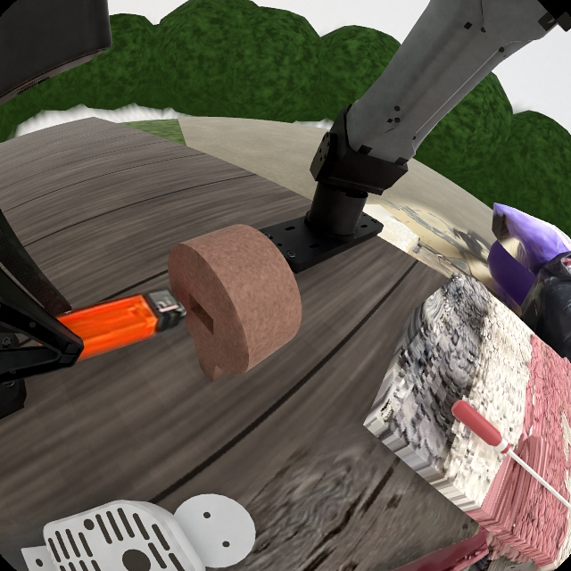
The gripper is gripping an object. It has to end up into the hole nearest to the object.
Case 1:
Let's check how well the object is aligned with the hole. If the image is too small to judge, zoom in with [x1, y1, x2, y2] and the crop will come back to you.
[10, 190, 250, 430]
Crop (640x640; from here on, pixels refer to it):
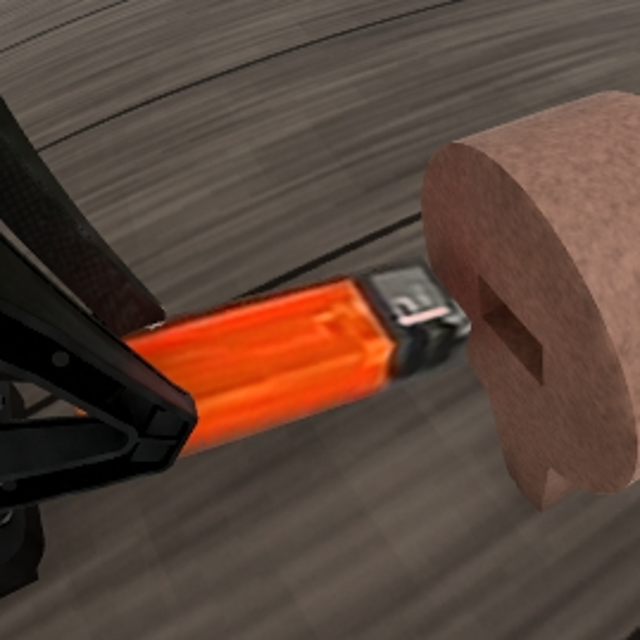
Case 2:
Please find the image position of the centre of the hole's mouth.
(509, 329)
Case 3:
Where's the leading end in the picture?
(441, 309)
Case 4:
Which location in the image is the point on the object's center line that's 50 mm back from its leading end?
(212, 374)
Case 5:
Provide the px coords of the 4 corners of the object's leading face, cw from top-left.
(421, 255), (471, 322), (464, 364), (415, 298)
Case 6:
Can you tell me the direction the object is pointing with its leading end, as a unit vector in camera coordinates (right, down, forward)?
[0.63, -0.20, 0.75]
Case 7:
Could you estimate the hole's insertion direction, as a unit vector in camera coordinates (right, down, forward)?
[0.69, -0.38, 0.62]
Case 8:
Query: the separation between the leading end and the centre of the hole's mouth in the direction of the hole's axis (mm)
7 mm
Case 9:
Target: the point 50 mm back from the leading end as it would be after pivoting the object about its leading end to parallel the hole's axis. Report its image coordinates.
(227, 416)
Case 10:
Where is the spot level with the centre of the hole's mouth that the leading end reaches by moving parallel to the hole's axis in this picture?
(469, 295)
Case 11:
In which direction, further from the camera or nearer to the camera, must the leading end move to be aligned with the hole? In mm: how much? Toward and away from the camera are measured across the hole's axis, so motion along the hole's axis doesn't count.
Nearer, 13 mm
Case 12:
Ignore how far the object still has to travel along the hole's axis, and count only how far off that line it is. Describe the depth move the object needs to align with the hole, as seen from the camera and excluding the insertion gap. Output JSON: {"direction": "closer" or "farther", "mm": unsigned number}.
{"direction": "closer", "mm": 13}
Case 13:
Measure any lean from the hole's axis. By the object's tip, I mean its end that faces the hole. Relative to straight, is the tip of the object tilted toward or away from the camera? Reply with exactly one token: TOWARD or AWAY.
AWAY
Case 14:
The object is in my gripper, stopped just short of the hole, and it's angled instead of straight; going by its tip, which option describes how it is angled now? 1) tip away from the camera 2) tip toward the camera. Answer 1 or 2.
1
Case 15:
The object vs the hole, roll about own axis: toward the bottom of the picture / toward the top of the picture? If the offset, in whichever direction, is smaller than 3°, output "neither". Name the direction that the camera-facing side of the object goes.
neither
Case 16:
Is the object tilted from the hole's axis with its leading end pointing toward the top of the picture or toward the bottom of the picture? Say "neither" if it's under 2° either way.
Down
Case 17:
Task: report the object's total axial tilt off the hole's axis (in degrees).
13°
